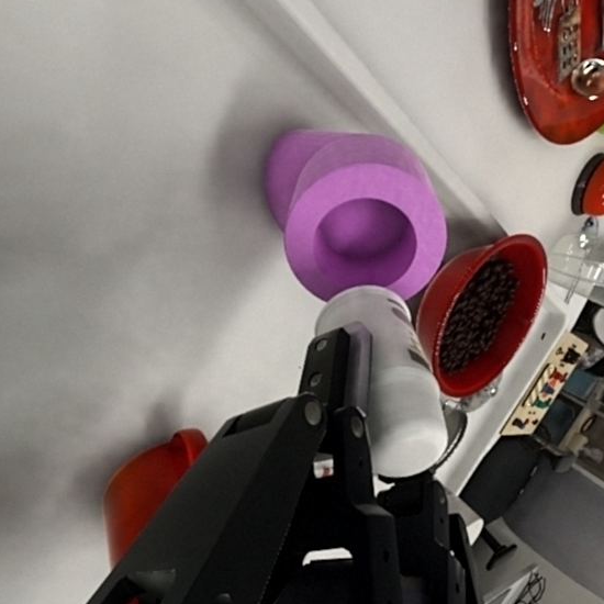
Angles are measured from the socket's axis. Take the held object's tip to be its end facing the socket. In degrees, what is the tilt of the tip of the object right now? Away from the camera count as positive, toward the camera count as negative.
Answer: +6°
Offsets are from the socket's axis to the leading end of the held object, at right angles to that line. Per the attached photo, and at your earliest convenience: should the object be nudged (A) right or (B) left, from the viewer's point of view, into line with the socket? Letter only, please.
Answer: A
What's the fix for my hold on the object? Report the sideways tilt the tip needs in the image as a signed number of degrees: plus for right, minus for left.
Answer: 11°
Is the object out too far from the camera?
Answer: Yes
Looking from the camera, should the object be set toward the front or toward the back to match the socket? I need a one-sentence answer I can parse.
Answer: It should be set toward the front.
